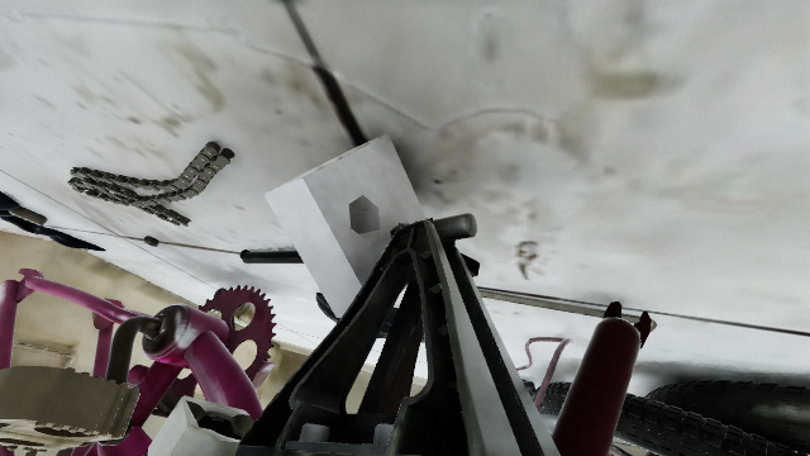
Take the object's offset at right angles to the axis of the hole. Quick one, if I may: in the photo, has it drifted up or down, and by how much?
Down, 10 mm
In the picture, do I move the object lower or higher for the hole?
Move it higher in the picture.
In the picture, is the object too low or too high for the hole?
It's too low in the picture.
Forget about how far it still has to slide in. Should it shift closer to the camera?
Yes
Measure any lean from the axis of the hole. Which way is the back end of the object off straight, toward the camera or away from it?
Away from the camera, by 6°.
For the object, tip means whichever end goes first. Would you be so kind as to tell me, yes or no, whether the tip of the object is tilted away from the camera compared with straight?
No
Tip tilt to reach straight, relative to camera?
6° away from the camera.
